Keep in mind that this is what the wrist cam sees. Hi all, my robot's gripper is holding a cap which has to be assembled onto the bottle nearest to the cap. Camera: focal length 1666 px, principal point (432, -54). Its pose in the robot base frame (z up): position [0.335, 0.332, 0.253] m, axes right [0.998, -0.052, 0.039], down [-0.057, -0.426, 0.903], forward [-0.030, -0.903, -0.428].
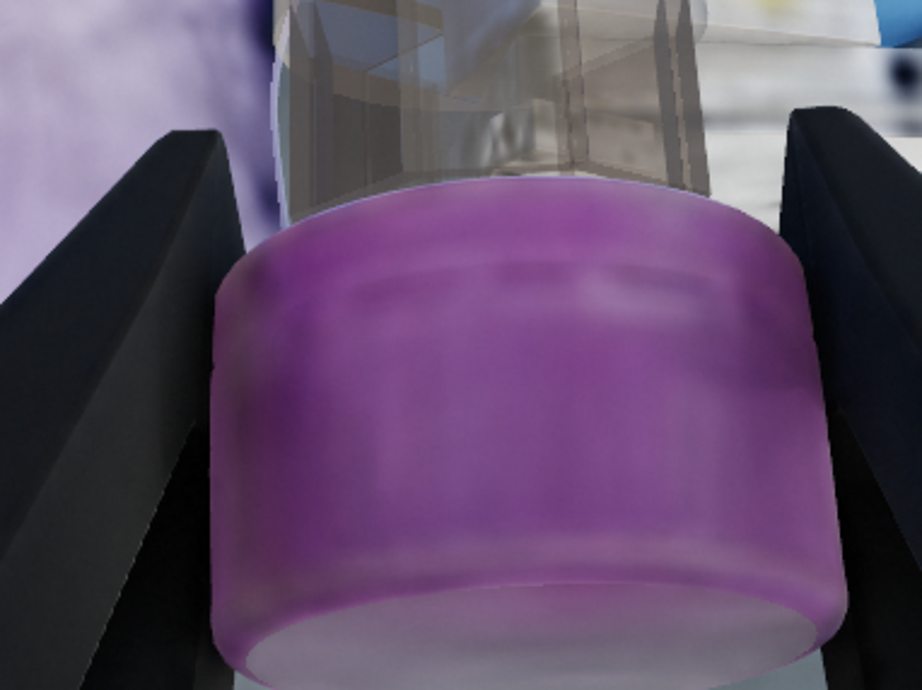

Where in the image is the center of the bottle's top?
(501, 228)

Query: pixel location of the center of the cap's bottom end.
(507, 305)

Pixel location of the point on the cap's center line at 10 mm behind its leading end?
(520, 501)

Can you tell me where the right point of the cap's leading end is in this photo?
(801, 288)

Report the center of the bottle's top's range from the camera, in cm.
9.7 cm

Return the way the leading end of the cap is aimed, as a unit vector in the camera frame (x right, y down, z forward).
[-0.04, -0.82, 0.57]

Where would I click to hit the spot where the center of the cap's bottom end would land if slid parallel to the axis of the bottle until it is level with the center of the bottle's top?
(500, 189)

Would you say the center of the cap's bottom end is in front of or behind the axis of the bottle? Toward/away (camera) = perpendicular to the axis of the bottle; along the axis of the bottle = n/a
In front

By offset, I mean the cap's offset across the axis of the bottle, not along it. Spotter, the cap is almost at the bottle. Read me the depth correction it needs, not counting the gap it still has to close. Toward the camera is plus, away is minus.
-7.6 mm

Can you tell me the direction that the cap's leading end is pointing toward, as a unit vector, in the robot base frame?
[-0.01, -0.16, -0.99]

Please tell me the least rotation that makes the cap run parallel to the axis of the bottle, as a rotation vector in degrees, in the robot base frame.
[9, 0, 0]

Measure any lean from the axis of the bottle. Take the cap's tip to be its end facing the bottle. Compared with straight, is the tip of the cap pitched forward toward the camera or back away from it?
The tip is pitched back away from the camera.
